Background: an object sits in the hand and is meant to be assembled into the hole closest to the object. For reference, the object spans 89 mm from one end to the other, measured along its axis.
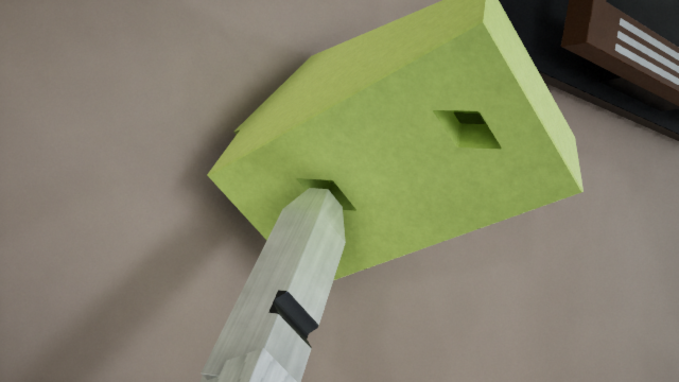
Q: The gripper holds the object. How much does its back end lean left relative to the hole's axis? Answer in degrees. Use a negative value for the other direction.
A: -1
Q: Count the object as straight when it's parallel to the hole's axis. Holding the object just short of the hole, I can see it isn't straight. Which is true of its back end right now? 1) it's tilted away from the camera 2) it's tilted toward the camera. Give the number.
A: 2
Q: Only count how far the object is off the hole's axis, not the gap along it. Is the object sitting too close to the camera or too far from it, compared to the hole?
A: Too close
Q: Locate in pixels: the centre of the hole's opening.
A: [326, 194]
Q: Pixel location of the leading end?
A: [325, 197]
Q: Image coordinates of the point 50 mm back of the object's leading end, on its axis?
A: [262, 354]
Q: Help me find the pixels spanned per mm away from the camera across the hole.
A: 2.9
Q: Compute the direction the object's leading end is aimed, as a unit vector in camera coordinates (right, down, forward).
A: [0.21, -0.56, 0.80]
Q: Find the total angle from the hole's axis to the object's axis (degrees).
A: 3 degrees
